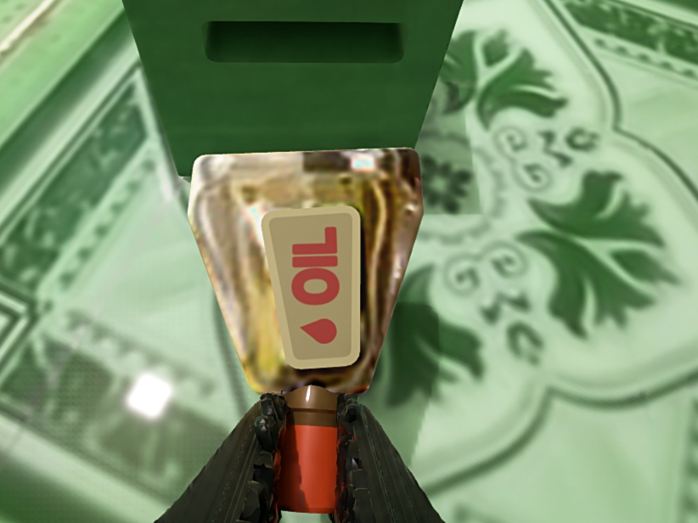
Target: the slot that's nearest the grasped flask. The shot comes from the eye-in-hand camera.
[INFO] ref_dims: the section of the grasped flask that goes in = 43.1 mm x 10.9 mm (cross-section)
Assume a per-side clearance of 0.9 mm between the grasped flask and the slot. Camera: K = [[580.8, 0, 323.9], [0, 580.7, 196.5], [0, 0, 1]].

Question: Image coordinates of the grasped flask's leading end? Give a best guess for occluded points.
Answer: (307, 160)

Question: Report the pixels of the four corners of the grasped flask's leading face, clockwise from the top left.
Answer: (192, 151), (419, 143), (411, 168), (203, 176)

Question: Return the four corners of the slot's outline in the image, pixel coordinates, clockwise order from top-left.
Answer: (199, 20), (411, 22), (401, 63), (206, 62)

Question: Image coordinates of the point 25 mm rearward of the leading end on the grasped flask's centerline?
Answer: (310, 286)

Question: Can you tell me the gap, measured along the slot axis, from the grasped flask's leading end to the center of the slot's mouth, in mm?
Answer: 31

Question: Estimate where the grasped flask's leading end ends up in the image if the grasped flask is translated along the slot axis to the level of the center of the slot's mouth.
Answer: (303, 41)

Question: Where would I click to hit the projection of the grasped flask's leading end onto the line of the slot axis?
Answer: (309, 162)

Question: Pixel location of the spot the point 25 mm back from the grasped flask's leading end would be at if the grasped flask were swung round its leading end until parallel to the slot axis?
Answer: (310, 281)

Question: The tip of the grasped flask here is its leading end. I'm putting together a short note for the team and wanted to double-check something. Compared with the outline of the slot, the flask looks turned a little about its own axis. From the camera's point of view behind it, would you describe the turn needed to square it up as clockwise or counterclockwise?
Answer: Clockwise

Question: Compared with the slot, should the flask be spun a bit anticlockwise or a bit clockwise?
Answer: clockwise

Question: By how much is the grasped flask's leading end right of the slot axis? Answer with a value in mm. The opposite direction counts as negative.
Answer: 0

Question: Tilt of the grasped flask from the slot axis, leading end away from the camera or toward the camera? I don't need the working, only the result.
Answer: Toward

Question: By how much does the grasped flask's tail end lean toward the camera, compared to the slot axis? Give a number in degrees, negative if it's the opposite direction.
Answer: -5

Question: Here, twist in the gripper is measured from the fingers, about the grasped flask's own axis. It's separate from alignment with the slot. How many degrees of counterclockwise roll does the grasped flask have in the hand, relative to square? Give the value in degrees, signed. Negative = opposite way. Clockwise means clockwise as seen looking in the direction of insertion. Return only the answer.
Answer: +2

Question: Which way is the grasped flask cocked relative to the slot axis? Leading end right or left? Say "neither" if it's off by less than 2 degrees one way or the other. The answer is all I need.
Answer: neither
